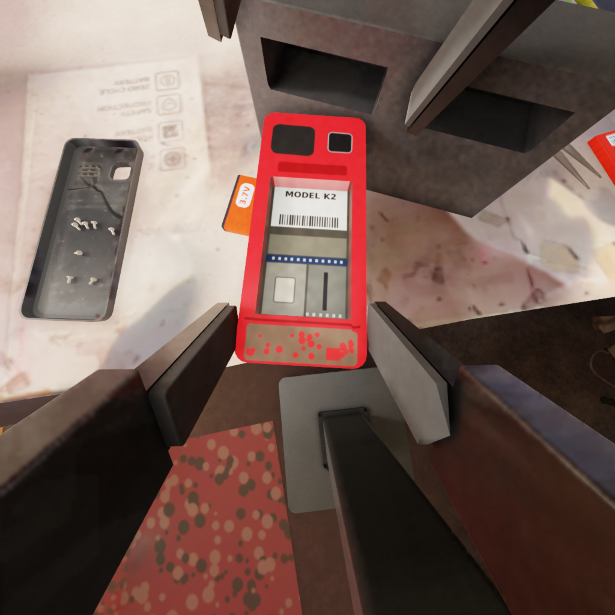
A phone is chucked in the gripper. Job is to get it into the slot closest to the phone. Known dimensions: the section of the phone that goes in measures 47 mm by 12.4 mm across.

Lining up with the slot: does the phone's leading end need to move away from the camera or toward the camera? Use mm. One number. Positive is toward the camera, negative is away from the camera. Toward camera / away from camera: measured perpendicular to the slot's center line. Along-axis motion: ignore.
15.1
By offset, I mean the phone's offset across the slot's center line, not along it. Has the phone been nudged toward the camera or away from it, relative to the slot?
Away from it
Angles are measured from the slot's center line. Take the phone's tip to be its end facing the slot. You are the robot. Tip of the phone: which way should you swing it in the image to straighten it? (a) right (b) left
a
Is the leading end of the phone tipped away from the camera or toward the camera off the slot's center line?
Away
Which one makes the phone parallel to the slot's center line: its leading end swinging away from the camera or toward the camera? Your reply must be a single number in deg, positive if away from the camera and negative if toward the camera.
-7
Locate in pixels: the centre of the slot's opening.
(321, 79)
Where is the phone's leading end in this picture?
(314, 129)
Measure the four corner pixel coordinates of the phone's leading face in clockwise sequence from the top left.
(268, 112), (362, 118), (356, 144), (272, 138)
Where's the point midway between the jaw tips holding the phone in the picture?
(302, 322)
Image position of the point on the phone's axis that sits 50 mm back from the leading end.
(309, 218)
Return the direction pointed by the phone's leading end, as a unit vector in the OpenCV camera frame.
[0.06, -0.97, 0.22]
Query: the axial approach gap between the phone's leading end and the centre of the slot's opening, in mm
6.7 mm
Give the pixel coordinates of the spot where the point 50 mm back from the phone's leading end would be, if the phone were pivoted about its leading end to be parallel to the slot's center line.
(283, 217)
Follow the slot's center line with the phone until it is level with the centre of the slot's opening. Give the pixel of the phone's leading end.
(318, 118)
